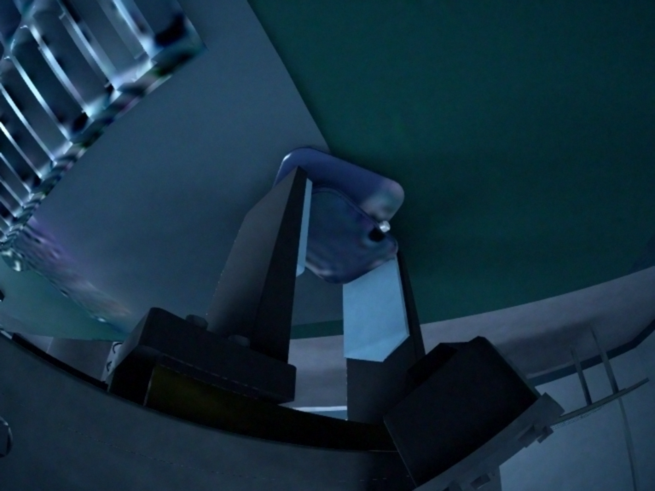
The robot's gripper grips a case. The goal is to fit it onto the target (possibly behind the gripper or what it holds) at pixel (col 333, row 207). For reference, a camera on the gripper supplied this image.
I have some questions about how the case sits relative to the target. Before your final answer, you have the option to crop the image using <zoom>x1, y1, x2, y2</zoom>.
<zoom>210, 60, 460, 310</zoom>
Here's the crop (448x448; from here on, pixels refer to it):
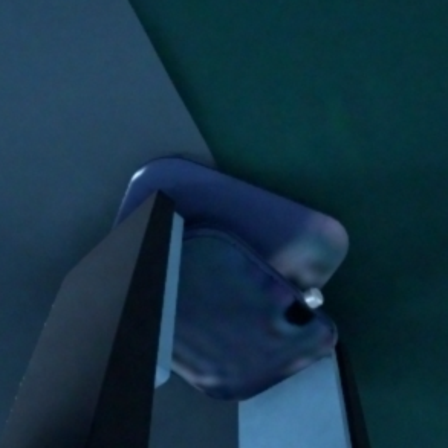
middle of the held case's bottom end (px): (225, 311)
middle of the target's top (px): (220, 263)
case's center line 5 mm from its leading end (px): (224, 327)
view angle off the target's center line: 39°
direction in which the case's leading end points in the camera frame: [0.02, -0.72, 0.69]
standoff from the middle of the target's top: 4.0 mm
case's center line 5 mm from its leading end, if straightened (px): (225, 327)
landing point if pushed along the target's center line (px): (224, 298)
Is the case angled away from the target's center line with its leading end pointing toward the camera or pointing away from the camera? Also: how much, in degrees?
0°
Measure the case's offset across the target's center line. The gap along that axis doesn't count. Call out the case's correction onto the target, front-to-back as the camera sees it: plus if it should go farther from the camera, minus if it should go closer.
-9.7 mm
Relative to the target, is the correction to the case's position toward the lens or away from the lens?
Toward the lens
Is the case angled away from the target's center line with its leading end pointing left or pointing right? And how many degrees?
right, 1°
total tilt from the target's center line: 1°
